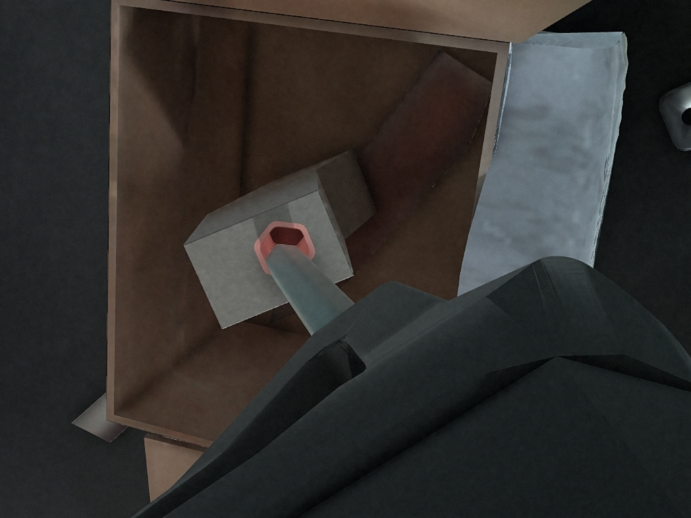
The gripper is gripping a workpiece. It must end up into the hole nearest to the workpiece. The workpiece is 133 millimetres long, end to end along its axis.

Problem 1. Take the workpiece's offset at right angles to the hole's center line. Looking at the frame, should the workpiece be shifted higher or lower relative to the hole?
Higher
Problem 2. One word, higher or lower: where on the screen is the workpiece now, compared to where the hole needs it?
lower
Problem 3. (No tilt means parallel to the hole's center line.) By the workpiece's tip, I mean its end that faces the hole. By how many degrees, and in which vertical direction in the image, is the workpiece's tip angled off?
2.1° down
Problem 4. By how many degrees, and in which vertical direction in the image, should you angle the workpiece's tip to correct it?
2.1° up
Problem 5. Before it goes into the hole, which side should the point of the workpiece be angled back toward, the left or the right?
It should be angled back toward the right.
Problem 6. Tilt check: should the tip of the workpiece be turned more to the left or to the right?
right
